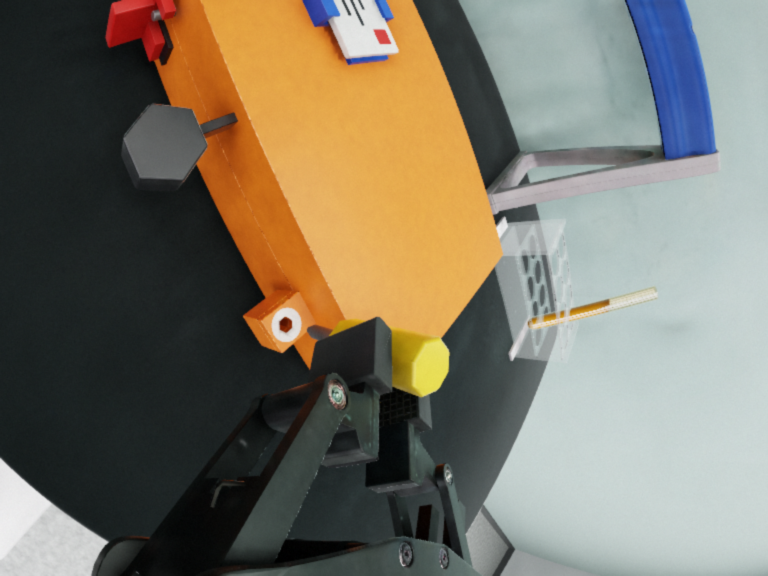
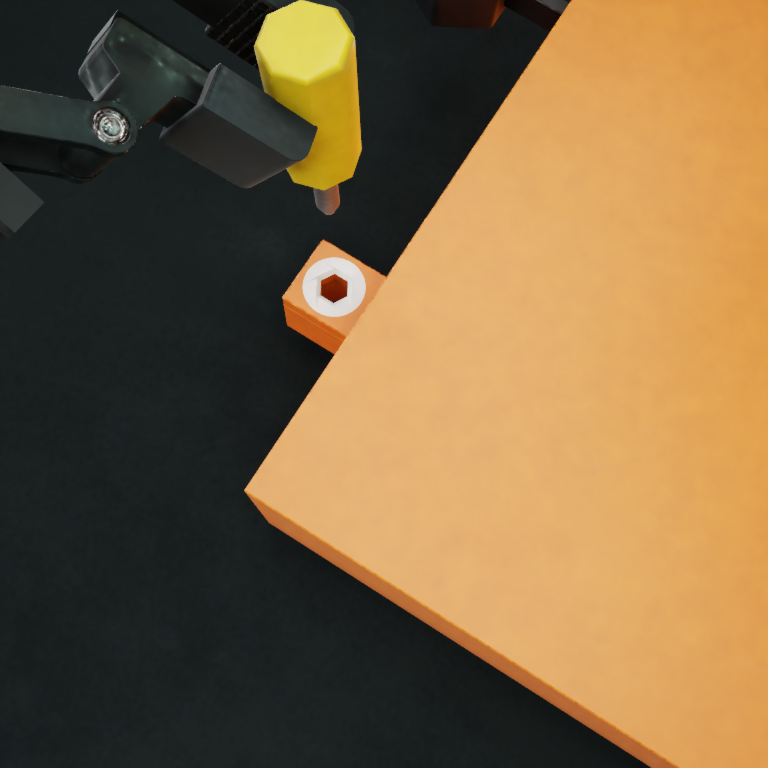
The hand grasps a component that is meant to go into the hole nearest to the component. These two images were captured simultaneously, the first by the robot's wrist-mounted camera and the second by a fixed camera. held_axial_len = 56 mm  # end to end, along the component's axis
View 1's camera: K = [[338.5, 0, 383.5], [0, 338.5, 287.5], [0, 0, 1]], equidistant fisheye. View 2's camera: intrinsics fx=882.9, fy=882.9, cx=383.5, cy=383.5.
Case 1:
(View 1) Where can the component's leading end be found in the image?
[309, 329]

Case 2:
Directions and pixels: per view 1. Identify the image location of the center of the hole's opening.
[286, 325]

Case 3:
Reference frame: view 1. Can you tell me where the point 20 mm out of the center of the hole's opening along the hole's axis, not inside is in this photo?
[312, 330]

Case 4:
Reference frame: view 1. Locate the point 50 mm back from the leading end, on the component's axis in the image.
[414, 362]

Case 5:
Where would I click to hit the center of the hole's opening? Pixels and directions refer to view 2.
[334, 286]

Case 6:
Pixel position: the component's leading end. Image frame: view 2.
[329, 210]

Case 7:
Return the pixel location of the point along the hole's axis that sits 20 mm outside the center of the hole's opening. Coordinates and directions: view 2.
[333, 254]

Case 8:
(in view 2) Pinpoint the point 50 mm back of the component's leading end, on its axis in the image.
[307, 63]

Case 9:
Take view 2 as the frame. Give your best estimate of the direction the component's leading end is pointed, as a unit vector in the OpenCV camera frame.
[0.01, 0.27, 0.96]

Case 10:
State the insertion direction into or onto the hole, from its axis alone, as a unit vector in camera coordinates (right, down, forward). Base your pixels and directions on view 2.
[-0.05, 0.25, 0.97]

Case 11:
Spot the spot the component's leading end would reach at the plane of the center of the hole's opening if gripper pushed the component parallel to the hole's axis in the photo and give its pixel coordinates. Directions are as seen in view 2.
[329, 260]

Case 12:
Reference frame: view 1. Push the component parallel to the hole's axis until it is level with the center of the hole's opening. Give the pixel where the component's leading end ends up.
[273, 321]

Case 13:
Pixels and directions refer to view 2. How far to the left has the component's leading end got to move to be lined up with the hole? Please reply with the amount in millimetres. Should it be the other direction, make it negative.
-0.9

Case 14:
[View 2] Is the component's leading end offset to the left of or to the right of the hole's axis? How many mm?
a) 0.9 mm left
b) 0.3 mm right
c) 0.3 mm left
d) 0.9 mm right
a

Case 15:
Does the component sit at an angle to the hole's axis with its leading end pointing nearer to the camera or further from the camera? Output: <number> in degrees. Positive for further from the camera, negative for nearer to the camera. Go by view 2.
-1

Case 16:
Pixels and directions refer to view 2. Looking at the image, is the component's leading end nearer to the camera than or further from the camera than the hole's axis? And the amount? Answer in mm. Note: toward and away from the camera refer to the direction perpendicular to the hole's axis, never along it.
Further, 6.6 mm

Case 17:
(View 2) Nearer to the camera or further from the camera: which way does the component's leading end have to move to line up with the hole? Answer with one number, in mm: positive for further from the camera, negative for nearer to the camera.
-6.6
